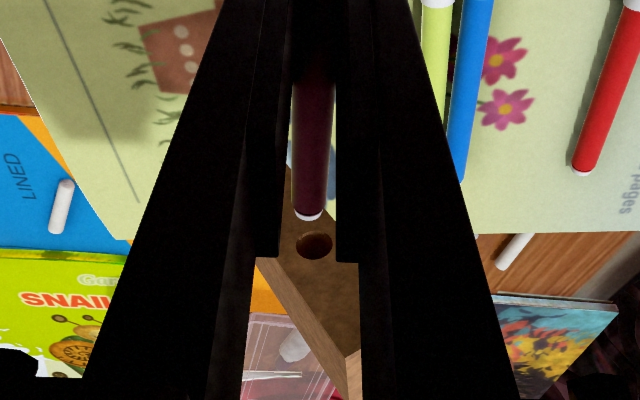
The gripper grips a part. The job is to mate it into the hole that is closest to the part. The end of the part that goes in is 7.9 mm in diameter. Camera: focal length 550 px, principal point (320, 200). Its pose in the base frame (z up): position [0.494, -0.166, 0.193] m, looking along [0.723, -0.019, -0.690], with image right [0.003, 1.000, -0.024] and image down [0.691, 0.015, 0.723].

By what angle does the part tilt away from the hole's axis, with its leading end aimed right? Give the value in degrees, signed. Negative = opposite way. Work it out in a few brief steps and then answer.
Leading end at (308, 213)
50 mm back along its center line: (316, 26)
If it were straight, that would be at (281, 13)
The difference has a component of 32.6 px right
At about 6.05 px/mm, that's 32.6 / 6.05 = 5.4 mm
Its rear end leans asin(5.4 / 50) = 6° that way, so its leading end points left
=> -6
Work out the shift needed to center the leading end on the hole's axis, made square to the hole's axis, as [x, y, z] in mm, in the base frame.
[0.0, 0.4, -0.1]
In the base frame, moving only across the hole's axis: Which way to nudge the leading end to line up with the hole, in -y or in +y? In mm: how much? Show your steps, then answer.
Move right ≈ 0.5 mm, along [-0.07, 0.99, -0.13]
Move away from the camera ≈ 0.1 mm, along [0.01, -0.13, -0.99]
y: 0.5 × 0.99 + 0.1 × -0.13 = 0.5 mm
=> 0.5 mm +y
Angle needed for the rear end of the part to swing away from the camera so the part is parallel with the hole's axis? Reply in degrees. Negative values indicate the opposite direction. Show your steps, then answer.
If it were straight, the part would be seen about 43° from end-on
It's seen about 37° from end-on
Its rear end leans 43 - 37 = 6° toward the camera, so its leading end points away from the camera
=> 6
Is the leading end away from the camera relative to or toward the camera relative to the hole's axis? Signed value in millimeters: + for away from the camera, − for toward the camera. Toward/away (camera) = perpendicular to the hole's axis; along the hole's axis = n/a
-0.1
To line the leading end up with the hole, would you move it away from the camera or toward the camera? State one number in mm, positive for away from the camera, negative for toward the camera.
0.1
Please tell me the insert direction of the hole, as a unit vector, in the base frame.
[1.00, 0.07, 0.00]
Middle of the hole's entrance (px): (314, 244)
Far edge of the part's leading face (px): (306, 202)
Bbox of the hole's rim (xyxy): [295, 230, 332, 259]
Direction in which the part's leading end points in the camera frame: [-0.04, 0.63, 0.78]
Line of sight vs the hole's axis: 39°
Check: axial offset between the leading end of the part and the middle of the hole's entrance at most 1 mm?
No
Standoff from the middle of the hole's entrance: 11.8 mm
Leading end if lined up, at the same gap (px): (310, 213)
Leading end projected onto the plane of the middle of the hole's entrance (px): (312, 245)
